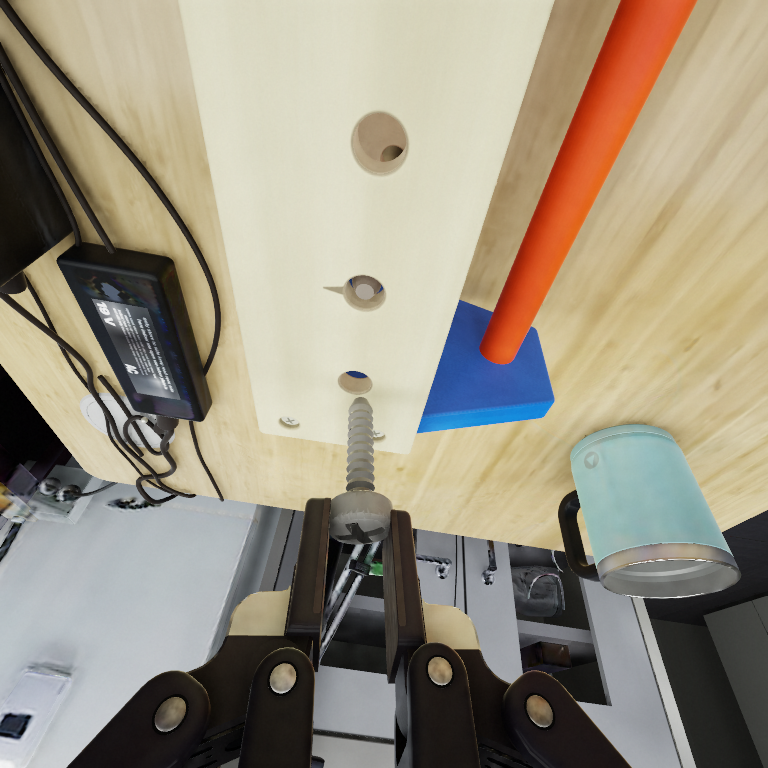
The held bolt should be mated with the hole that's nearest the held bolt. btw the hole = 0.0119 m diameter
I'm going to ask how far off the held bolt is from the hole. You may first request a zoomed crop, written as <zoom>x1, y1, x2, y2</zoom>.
<zoom>270, 320, 410, 460</zoom>
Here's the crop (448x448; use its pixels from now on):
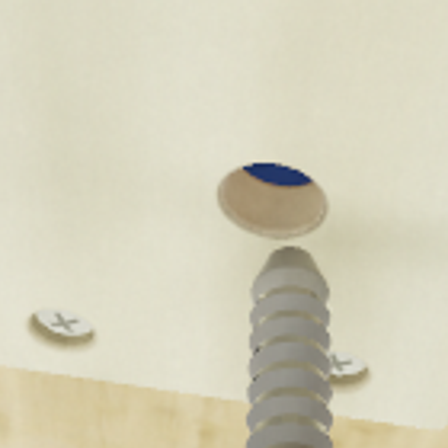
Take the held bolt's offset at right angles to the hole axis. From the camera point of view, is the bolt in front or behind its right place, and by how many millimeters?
Behind, 4 mm
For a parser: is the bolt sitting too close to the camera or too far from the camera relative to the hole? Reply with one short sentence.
It is too far from the camera.
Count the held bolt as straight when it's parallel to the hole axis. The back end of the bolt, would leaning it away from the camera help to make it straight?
Yes
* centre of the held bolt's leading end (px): x=290, y=262
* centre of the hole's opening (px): x=272, y=202
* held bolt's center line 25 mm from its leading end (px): x=289, y=445
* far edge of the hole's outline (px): x=266, y=236
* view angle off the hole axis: 48.2°
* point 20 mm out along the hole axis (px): x=245, y=340
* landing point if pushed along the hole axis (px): x=296, y=228
